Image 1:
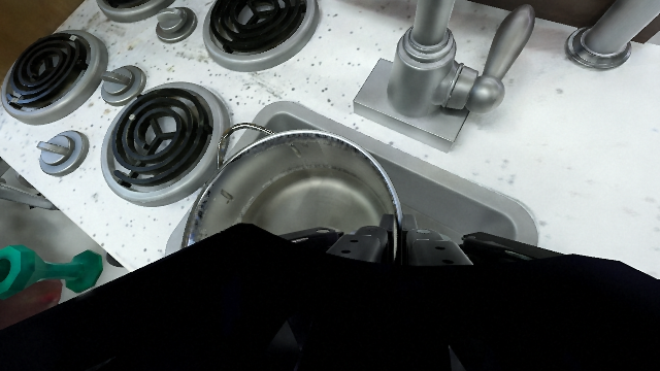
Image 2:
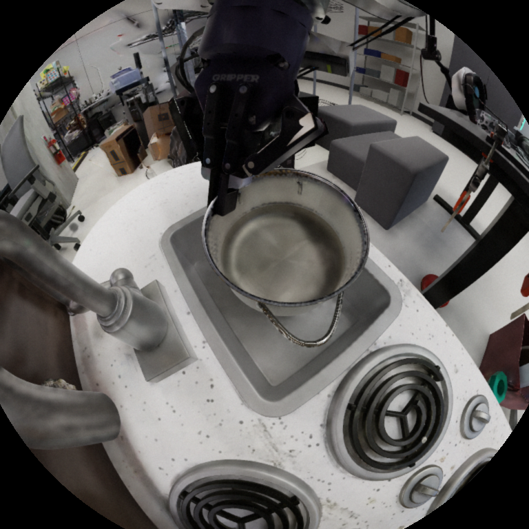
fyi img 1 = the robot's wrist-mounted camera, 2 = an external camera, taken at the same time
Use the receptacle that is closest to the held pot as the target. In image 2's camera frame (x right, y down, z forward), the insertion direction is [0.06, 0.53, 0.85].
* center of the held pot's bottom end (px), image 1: [315, 246]
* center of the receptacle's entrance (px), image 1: [333, 239]
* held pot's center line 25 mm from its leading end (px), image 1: [304, 240]
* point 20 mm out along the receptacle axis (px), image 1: [329, 236]
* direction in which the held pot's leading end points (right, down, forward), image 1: [0.24, 0.37, 0.90]
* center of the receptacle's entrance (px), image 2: [268, 263]
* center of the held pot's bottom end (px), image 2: [282, 259]
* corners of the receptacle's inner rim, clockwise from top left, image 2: [167, 234], [267, 182], [394, 298], [268, 407]
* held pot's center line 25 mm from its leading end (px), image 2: [284, 246]
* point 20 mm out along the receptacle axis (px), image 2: [267, 251]
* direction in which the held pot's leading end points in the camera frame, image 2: [0.02, 0.44, 0.90]
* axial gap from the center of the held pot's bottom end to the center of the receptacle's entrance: 7 mm
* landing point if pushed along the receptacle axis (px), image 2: [282, 262]
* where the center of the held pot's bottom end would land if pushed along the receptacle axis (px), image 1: [317, 247]

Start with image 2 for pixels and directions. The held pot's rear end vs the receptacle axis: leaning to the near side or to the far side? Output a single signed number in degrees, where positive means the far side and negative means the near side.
-6

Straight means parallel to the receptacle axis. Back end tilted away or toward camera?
toward

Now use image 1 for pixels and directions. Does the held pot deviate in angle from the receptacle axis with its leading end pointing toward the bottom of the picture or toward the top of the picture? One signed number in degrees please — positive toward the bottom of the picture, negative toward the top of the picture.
5
